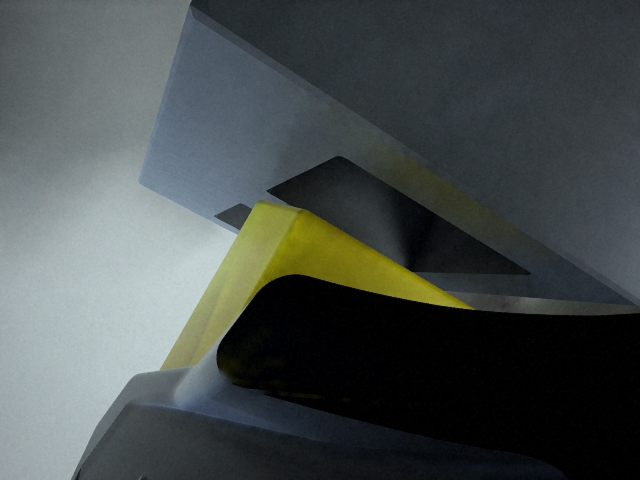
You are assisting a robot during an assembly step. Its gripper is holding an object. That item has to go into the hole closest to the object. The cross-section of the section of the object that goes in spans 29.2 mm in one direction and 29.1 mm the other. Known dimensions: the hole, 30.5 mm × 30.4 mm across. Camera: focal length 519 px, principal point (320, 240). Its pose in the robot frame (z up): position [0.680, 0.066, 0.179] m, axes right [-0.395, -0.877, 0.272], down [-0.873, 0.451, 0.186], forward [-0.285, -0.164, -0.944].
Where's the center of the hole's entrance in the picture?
(383, 227)

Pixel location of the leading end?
(361, 251)

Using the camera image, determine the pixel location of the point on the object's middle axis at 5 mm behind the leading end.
(344, 281)

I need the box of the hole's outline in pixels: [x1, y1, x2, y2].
[265, 154, 534, 275]

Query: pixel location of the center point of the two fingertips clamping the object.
(210, 431)

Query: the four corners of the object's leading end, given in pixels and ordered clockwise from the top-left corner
(258, 197), (302, 206), (494, 319), (397, 278)

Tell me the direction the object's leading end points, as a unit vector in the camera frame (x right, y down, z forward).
[0.49, -0.87, 0.04]

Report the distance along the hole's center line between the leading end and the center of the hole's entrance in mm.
5 mm

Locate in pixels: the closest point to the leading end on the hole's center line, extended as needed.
(371, 255)

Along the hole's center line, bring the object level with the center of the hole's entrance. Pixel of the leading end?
(373, 223)

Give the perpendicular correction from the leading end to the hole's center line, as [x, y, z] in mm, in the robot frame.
[-1.2, -1.0, 0.5]

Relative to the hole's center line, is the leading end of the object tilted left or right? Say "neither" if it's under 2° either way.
Right

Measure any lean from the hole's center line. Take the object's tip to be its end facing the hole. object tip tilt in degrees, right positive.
5.2

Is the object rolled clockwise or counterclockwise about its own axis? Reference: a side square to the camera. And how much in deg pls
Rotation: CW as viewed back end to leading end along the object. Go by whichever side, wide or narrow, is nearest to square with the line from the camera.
22.1° clockwise

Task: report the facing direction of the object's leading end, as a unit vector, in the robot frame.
[0.56, -0.83, -0.07]

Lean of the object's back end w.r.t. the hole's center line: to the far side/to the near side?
Far side

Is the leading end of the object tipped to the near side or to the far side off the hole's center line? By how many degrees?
9.0° to the near side

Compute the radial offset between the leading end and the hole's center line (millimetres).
2

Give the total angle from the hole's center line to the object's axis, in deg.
10.4
